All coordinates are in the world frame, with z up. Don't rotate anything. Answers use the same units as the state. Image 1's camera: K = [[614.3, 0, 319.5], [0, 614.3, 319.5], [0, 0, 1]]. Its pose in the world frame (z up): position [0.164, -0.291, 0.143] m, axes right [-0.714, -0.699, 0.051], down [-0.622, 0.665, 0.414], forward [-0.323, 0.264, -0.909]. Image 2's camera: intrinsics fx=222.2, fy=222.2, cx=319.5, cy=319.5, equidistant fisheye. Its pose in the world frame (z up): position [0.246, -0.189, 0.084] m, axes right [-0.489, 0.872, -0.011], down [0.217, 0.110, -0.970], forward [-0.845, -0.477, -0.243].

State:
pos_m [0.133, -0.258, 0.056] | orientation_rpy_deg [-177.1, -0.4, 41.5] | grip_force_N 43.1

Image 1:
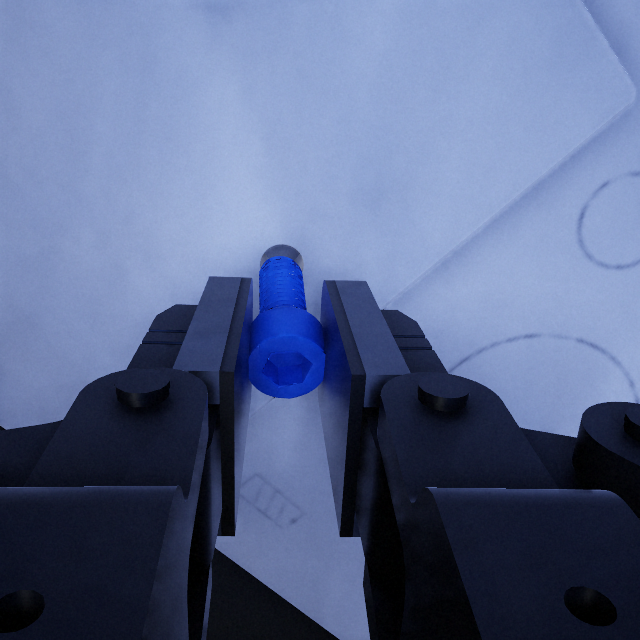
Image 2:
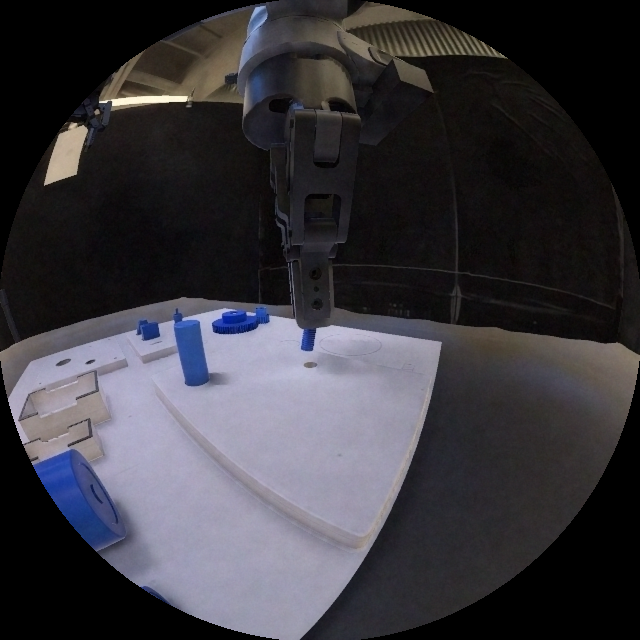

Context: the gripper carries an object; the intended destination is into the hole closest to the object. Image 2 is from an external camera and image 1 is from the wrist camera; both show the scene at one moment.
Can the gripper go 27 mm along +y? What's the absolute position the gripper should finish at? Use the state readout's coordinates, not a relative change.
[0.133, -0.231, 0.056]
